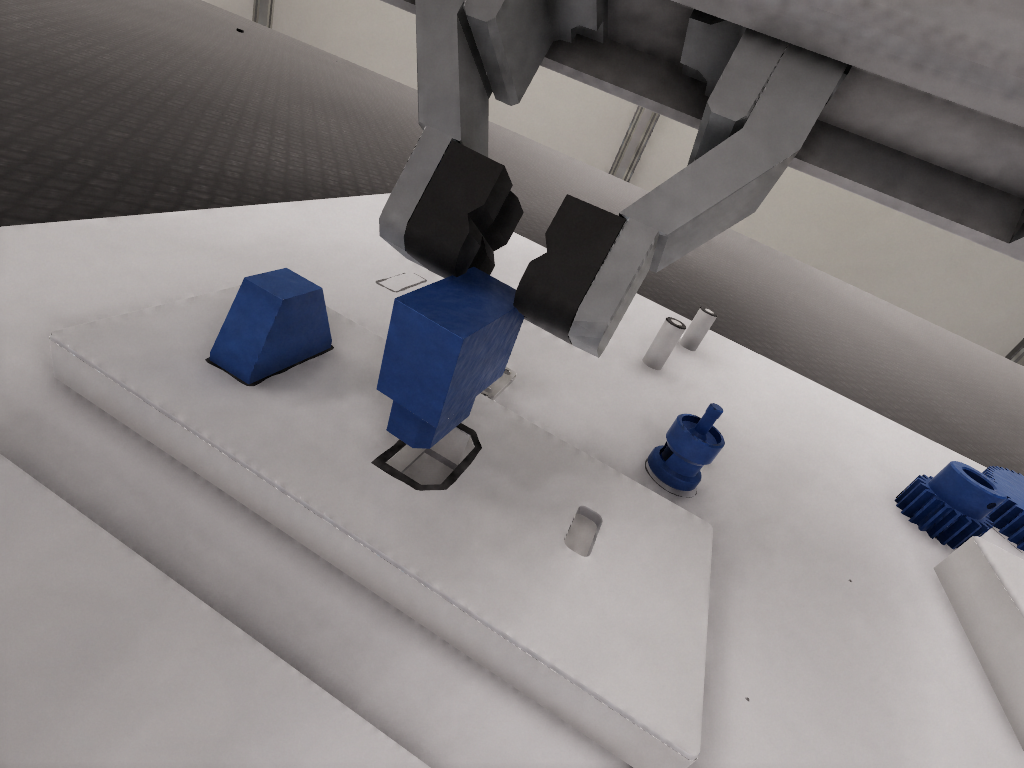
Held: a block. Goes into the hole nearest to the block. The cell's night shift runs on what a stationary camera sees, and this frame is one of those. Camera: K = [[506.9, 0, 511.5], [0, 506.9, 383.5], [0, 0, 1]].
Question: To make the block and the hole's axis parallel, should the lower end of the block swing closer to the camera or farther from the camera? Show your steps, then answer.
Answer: Lower end at (433, 420)
20 mm back along its center line: (461, 324)
If it were straight, that would be at (467, 322)
The difference has a component of 3.7 px closer to the camera
At about 2.79 px/mm, that's 3.7 / 2.79 = 1.3 mm
Its back end leans asin(1.3 / 20) = 4° that way, so its lower end points farther from the camera
=> closer
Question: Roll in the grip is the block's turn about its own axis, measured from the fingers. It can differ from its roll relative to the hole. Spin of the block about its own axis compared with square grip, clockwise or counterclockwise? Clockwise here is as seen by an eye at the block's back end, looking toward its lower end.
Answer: clockwise
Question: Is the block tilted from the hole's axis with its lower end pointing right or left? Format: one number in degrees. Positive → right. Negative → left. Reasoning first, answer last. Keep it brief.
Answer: Lower end at (433, 420)
20 mm back along its center line: (461, 324)
If it were straight, that would be at (467, 322)
The difference has a component of 5.0 px left
At about 6.51 px/mm, that's 5.0 / 6.51 = 0.8 mm
Its back end leans asin(0.8 / 20) = 2° that way, so its lower end points right
=> 2
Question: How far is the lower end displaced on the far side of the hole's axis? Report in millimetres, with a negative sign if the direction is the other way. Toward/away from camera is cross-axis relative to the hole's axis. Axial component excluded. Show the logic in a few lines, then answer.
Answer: Lower end at (433, 420), hole at (436, 450)
Gap along the axis ≈ 4.9 mm
Pushed straight in, it lands at (425, 440)
Its miss has a component of 5.3 px farther from the camera
Scale that way ≈ 3.59 px/mm
Offset = 5.3 / 3.59 = 1.5 mm
=> 1.5
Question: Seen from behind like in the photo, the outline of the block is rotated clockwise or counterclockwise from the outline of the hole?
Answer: clockwise
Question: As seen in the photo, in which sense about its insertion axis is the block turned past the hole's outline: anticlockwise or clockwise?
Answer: clockwise
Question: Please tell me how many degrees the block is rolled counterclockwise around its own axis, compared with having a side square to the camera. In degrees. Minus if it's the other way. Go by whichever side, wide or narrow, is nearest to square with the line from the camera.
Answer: -25
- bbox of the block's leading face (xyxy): [389, 391, 468, 449]
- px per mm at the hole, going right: 5.6
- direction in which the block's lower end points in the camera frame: [-0.30, 0.77, 0.56]
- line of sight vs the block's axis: 49°
